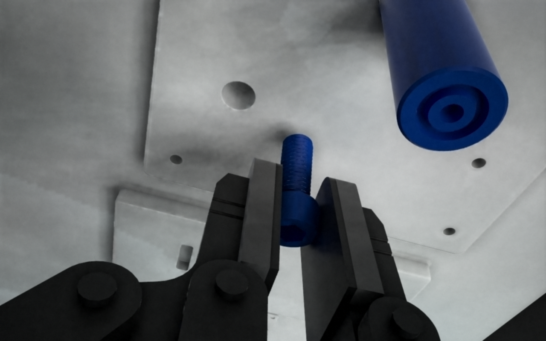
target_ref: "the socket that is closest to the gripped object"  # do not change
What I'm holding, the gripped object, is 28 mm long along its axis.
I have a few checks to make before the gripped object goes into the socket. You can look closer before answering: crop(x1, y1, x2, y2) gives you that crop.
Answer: crop(130, 10, 400, 280)
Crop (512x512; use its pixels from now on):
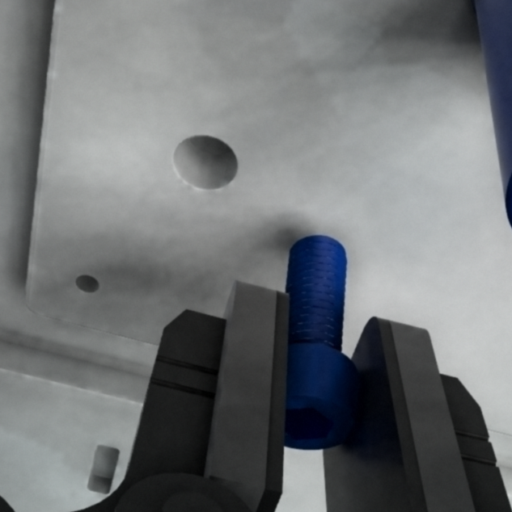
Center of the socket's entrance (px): [205, 163]
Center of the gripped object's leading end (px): [318, 255]
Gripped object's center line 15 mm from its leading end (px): [311, 339]
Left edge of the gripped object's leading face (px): [289, 250]

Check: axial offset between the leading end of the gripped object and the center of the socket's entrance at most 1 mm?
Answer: No
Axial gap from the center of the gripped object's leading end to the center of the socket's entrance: 5.7 mm
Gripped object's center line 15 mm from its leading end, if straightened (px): [311, 330]

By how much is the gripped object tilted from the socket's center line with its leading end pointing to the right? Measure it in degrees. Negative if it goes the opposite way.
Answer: -1

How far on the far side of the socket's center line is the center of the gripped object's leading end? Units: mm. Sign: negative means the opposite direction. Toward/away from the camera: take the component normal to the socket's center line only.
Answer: +8.0

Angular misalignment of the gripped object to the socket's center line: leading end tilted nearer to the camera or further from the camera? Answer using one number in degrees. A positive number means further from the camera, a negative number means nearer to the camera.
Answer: -7

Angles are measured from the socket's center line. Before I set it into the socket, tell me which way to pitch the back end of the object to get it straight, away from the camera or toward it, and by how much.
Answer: Toward the camera by 7°

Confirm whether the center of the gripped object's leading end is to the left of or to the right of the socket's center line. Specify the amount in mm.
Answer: 17.9 mm right

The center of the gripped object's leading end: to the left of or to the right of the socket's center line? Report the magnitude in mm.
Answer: 17.9 mm right
